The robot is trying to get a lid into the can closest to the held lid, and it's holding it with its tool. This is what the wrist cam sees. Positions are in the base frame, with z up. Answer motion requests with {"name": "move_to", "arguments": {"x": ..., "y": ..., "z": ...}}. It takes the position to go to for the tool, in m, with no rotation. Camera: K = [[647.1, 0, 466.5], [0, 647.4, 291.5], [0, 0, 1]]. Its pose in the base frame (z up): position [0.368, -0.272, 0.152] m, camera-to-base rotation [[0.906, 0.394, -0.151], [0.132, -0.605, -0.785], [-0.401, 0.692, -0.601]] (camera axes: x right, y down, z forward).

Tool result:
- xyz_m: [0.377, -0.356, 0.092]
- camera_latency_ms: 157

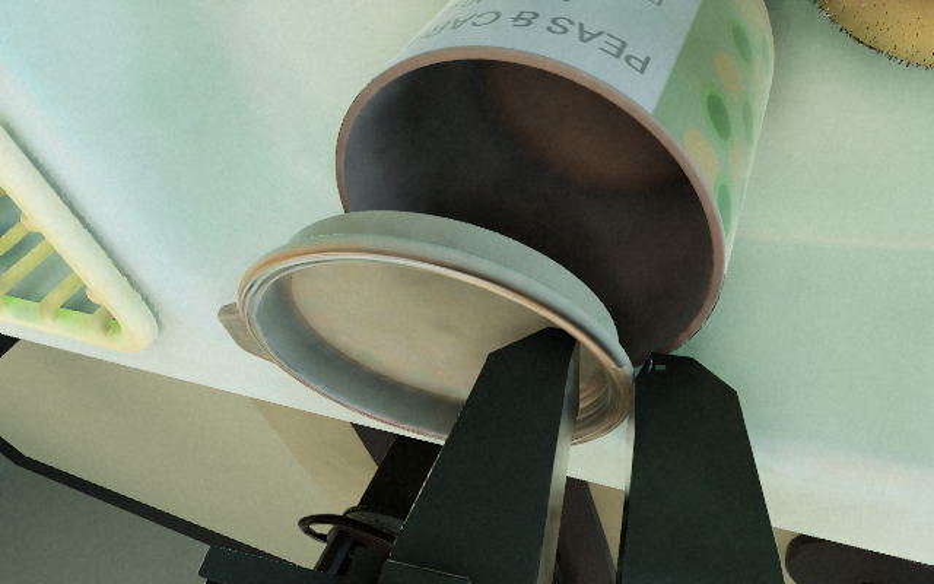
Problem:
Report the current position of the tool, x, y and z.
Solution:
[0.377, -0.356, 0.092]
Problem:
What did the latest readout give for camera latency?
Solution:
157 ms
